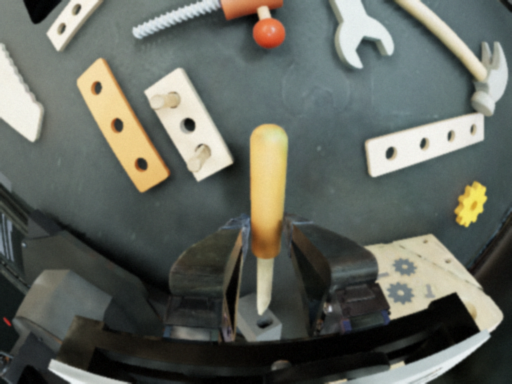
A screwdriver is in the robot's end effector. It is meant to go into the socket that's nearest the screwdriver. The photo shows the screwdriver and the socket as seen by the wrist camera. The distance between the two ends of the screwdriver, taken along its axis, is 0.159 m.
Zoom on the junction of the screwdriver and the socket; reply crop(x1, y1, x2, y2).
crop(230, 270, 330, 370)
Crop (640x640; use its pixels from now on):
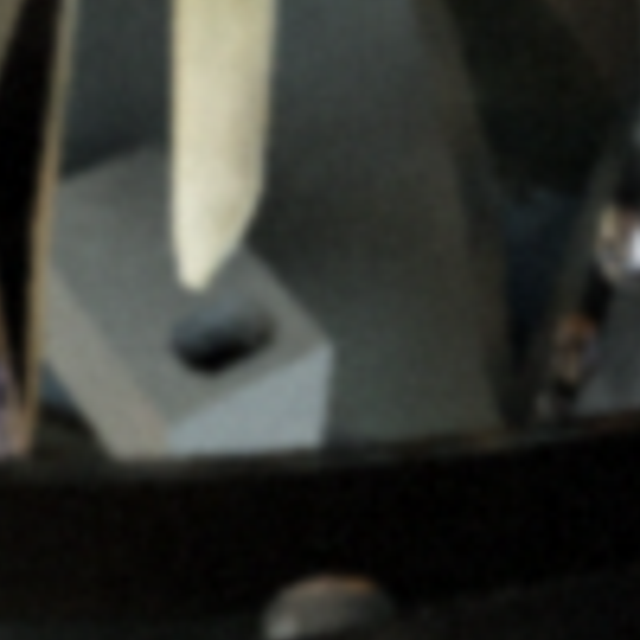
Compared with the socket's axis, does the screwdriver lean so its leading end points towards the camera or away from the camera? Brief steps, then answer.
If it were straight, the screwdriver would be seen about 37° from end-on
It's seen about 32° from end-on
Its tail end leans 37 - 32 = 5° towards the camera, so its leading end points away from the camera
=> Away
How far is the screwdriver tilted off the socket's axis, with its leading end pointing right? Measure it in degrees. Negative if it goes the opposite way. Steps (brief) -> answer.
Leading end at (213, 257)
50 mm back along its center line: (223, 30)
If it were straight, that would be at (218, 5)
The difference has a component of 6.0 px right
At about 8.52 px/mm, that's 6.0 / 8.52 = 0.7 mm
Its tail end leans asin(0.7 / 50) = 1° that way, so its leading end points left
=> -1
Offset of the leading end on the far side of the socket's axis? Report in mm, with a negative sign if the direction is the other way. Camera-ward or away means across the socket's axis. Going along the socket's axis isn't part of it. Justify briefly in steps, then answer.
Leading end at (213, 257), socket at (223, 334)
Gap along the axis ≈ 10.8 mm
Pushed straight in, it lands at (212, 300)
Its miss has a component of 34.1 px away from the camera
Scale that way ≈ 5.46 px/mm
Offset = 34.1 / 5.46 = 6.2 mm
=> 6.2
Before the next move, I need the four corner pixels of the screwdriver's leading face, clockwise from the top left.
(224, 221), (246, 231), (202, 293), (180, 282)
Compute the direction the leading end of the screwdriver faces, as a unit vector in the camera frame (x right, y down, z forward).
[0.00, 0.88, 0.48]
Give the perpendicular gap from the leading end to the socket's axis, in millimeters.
6.5 mm
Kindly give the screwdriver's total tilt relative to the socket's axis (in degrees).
5°
